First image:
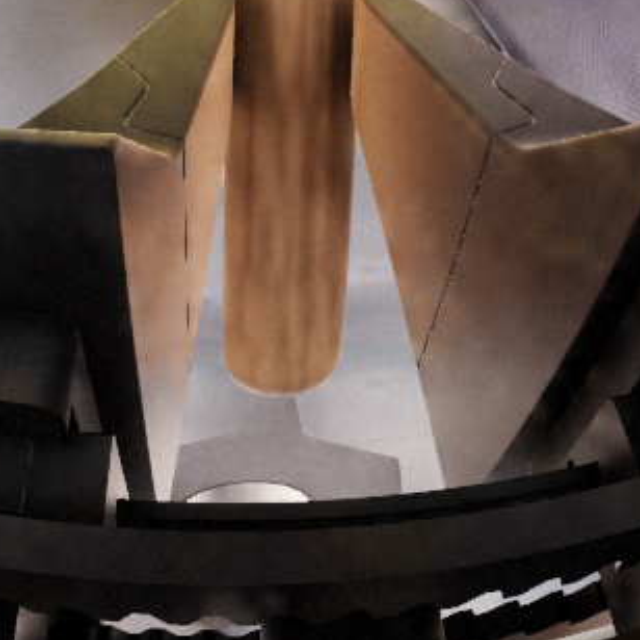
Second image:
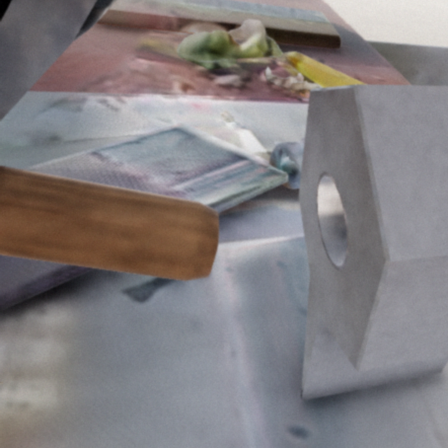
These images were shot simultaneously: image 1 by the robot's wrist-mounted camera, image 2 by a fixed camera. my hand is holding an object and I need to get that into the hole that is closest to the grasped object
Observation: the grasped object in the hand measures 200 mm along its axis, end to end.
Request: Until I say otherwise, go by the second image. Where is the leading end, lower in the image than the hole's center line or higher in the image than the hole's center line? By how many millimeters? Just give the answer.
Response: lower, 3.3 mm
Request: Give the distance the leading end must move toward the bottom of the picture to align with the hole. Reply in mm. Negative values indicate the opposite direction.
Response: -3.3
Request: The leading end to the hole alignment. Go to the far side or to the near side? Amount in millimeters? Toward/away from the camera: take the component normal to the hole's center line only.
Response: near side, 13.1 mm
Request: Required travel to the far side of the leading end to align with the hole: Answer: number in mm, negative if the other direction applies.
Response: -13.1
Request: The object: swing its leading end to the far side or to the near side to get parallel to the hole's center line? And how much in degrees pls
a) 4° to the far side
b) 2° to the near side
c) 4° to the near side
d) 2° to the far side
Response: c
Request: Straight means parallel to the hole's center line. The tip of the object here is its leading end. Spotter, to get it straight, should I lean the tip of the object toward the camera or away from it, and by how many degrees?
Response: Toward the camera, 4°
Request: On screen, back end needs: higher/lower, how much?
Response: Lower, 15°
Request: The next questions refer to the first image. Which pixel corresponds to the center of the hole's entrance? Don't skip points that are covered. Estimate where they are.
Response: [244, 510]
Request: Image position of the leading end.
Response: [280, 376]
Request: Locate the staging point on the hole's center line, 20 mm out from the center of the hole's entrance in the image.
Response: [234, 425]
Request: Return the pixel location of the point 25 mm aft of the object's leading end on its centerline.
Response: [285, 269]
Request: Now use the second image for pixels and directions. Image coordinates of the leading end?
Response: [217, 244]
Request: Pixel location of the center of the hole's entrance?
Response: [331, 220]
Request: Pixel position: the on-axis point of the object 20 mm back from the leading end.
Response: [120, 228]
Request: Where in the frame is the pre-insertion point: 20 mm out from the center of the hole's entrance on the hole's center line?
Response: [238, 227]
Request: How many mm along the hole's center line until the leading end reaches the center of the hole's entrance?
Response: 23.7 mm
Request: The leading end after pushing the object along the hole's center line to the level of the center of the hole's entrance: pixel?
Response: [317, 235]
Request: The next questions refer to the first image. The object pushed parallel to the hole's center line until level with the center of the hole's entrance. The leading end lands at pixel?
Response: [289, 476]
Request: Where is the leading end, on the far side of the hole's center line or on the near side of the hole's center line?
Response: far side
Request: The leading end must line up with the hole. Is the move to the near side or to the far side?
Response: near side
